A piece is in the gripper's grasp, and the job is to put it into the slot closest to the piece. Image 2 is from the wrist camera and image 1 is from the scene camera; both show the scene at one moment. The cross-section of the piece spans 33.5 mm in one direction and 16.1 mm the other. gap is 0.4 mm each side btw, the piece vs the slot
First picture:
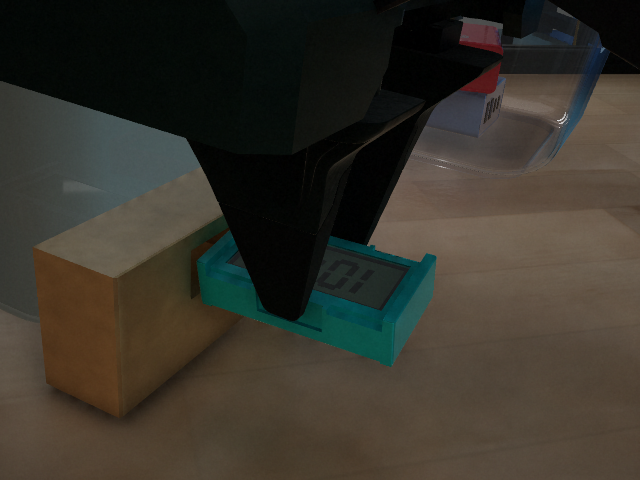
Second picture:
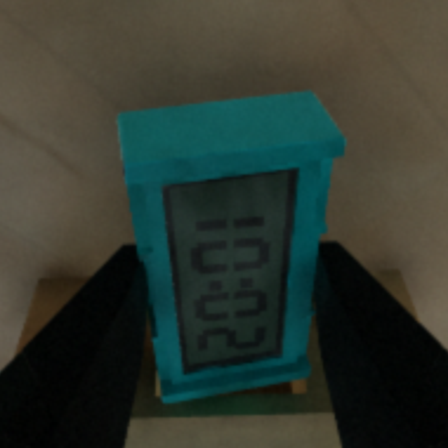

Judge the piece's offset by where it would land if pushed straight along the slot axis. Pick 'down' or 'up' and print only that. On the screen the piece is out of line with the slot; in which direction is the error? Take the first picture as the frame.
up
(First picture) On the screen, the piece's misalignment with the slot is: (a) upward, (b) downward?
(a) upward
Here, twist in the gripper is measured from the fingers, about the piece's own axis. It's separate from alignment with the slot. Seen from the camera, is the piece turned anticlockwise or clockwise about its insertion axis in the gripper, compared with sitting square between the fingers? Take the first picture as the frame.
Anticlockwise
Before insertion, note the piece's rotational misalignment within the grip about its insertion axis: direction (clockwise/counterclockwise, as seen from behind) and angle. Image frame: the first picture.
Counterclockwise, 12°
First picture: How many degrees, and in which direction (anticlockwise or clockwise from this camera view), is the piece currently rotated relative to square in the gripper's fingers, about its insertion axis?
12°, anticlockwise
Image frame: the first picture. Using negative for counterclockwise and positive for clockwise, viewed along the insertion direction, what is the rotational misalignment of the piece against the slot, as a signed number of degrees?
-10°
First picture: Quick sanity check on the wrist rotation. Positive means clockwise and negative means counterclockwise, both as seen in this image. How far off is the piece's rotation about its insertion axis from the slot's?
-10°
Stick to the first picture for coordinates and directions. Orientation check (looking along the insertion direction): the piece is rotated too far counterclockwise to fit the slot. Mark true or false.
True
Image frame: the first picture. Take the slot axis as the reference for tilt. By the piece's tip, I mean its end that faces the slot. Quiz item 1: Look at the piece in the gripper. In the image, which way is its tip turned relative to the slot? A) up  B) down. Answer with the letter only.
B
